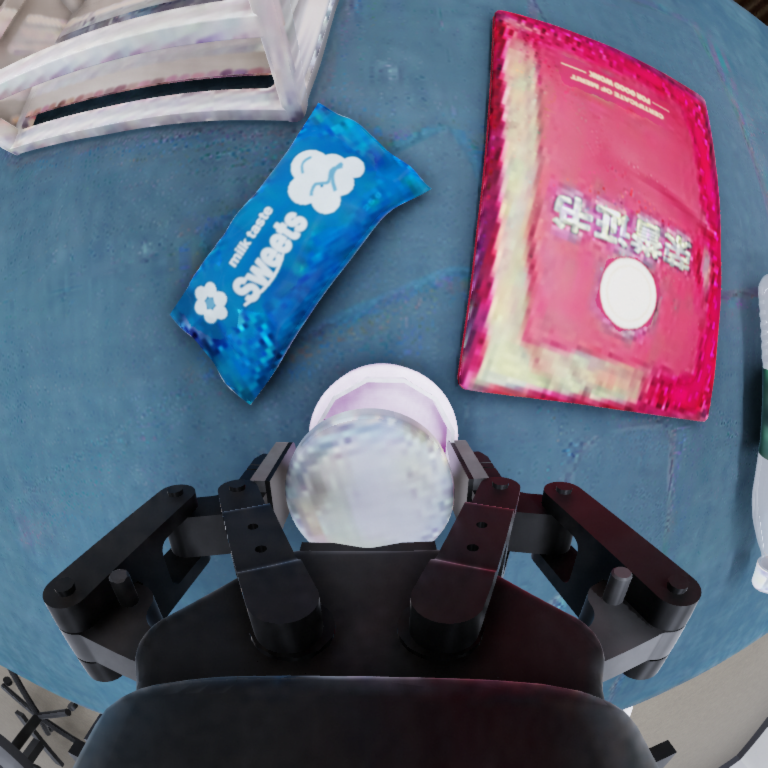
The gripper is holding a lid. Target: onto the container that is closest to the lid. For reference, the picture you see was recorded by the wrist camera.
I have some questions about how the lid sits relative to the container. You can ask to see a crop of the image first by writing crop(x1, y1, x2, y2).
crop(260, 370, 550, 660)
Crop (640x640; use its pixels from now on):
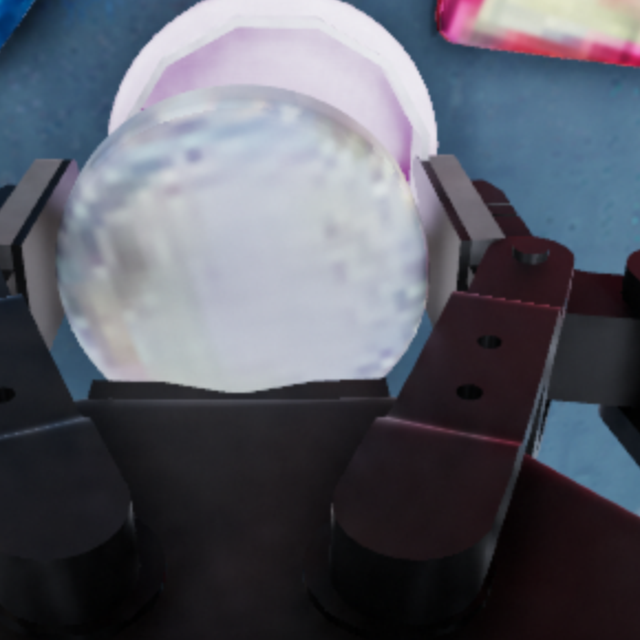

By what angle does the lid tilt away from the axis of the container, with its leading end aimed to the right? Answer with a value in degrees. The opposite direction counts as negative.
1

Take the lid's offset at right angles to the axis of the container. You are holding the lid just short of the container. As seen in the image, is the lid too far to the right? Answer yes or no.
No

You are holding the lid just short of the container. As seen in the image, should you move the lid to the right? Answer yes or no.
Yes

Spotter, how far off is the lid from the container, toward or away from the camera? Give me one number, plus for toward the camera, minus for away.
-12.4 mm

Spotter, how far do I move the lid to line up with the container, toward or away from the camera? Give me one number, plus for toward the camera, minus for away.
+12.4 mm

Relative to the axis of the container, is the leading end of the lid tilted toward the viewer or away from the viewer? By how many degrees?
toward, 7°

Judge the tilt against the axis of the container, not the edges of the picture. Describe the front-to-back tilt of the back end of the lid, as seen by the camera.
Leaning away from the camera
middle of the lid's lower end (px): (242, 256)
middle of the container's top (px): (274, 174)
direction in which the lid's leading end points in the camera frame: [-0.03, -0.22, 0.97]
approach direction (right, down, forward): [-0.04, -0.11, 0.99]
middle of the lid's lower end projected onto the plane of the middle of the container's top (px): (242, 245)
